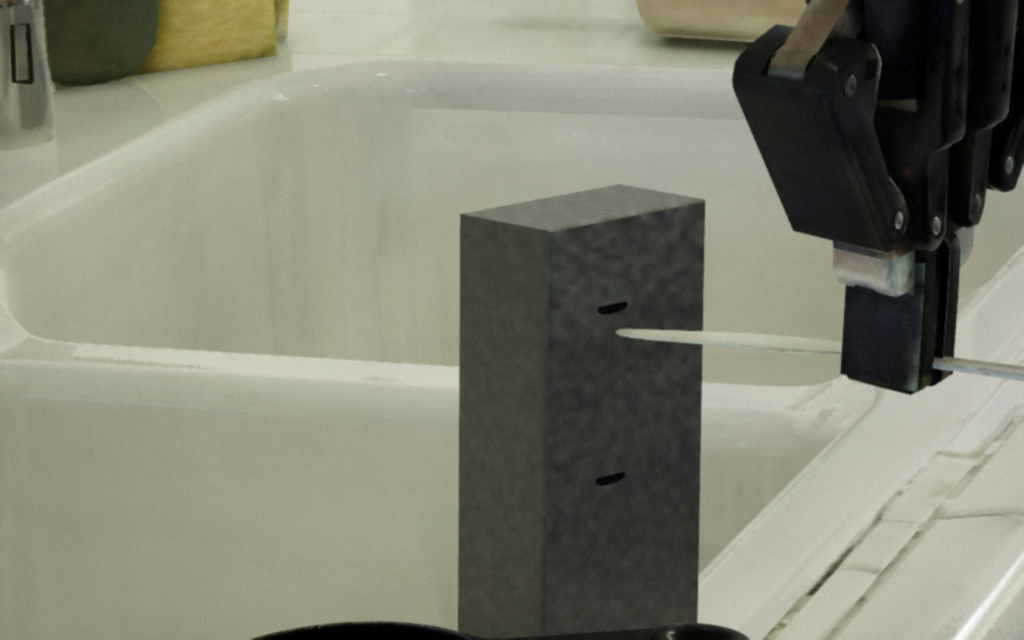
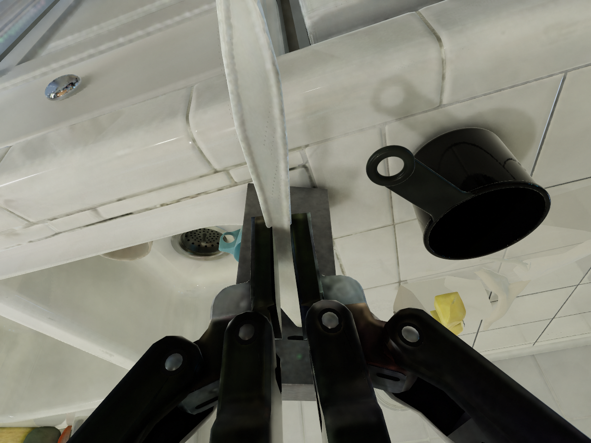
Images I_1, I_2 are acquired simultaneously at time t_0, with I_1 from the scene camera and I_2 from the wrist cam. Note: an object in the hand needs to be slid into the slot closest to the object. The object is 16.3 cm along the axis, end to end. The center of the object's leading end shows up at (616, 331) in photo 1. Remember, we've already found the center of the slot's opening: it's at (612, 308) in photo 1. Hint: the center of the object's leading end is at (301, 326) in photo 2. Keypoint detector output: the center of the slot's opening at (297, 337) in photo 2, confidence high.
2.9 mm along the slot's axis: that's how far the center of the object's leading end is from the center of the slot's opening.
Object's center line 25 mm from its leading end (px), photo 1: (701, 341)
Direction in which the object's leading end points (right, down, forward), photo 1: [-0.84, -0.11, 0.53]
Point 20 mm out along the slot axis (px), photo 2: (302, 322)
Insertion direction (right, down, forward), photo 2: [-0.11, 0.64, 0.76]
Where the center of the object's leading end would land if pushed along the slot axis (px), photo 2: (300, 328)
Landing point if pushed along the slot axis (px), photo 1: (608, 329)

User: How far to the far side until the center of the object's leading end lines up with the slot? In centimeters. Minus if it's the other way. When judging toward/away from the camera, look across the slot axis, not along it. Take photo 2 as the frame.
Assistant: -0.54

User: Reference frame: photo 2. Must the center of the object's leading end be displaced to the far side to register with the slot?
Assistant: No

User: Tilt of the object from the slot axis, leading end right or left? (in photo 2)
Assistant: Right

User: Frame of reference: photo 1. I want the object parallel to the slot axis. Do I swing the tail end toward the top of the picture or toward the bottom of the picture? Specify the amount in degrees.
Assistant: Down, 4.1°
